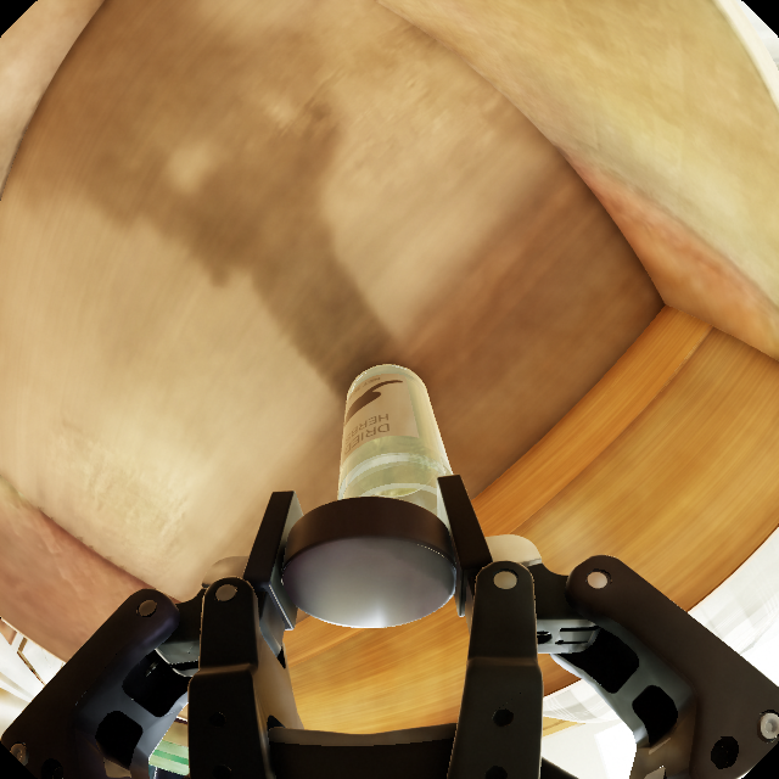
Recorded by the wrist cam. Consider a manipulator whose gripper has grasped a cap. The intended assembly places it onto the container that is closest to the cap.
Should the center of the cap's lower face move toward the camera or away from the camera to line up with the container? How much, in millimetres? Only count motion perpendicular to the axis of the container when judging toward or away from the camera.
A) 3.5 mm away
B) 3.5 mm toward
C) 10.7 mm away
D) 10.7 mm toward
C
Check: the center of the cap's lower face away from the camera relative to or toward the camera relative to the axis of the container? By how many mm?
10.7 mm toward
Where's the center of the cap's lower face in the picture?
(369, 554)
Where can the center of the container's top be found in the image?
(401, 526)
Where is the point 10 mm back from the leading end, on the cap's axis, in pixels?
(370, 585)
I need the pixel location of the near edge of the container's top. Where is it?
(399, 483)
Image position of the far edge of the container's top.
(402, 561)
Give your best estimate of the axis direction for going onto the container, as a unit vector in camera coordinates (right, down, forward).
[-0.06, -0.45, 0.89]
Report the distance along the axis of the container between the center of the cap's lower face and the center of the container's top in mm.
18.6 mm
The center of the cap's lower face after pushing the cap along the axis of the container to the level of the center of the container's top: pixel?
(368, 506)
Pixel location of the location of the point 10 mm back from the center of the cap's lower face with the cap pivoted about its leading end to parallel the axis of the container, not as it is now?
(370, 585)
